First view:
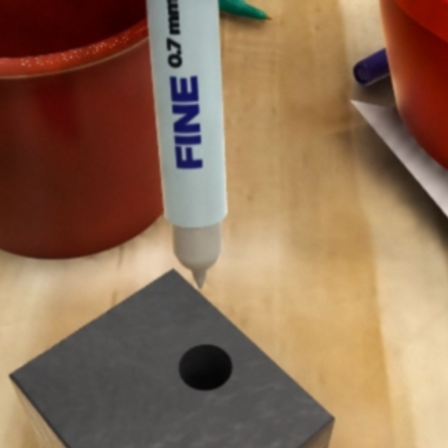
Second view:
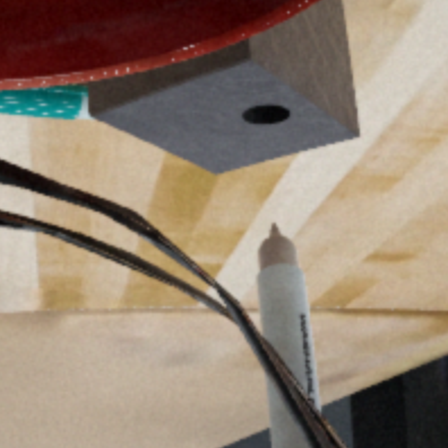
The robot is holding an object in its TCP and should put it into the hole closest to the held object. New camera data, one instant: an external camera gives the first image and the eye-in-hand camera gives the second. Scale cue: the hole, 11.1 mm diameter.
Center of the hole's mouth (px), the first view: (205, 367)
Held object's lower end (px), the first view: (200, 287)
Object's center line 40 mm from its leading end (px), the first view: (186, 63)
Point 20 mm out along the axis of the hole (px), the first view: (203, 309)
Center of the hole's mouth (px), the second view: (266, 114)
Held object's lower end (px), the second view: (273, 223)
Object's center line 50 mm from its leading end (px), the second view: (296, 425)
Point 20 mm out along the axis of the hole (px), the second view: (273, 194)
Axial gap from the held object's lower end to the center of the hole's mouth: 27.1 mm
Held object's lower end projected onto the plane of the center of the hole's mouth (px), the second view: (264, 115)
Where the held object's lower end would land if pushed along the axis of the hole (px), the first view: (203, 368)
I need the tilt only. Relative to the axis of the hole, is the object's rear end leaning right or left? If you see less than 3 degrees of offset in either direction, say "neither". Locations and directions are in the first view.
neither
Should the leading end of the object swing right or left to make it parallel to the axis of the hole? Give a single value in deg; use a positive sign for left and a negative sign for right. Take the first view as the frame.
1
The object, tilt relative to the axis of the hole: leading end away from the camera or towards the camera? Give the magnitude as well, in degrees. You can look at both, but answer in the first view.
Towards, 19 degrees
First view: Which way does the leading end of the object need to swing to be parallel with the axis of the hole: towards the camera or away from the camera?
Away
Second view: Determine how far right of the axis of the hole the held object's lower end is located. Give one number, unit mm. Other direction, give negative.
-0.4
